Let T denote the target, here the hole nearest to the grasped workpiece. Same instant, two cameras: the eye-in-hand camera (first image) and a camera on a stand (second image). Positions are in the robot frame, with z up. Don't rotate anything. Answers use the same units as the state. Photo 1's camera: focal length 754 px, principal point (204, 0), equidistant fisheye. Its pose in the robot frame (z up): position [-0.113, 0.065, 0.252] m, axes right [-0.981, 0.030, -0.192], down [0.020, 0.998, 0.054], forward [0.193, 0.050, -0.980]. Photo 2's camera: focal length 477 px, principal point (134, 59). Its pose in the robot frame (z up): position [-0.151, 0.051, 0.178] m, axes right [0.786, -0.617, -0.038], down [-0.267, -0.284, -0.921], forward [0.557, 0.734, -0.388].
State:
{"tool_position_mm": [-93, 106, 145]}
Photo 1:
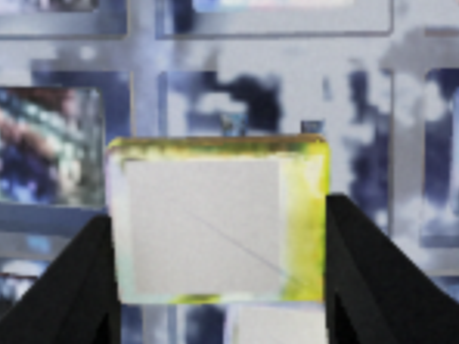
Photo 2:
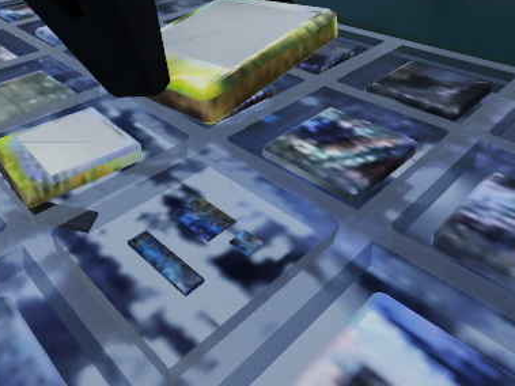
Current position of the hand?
[-93, 106, 145]
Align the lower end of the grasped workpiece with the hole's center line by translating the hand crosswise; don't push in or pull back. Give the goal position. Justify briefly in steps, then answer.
Now at [-93, 106, 145]
Move by [-5, 1, 0]
x: -93 - 5 = -98
y: 106 + 1 = 107
z: 145 + 0 = 145
=> [-98, 107, 145]
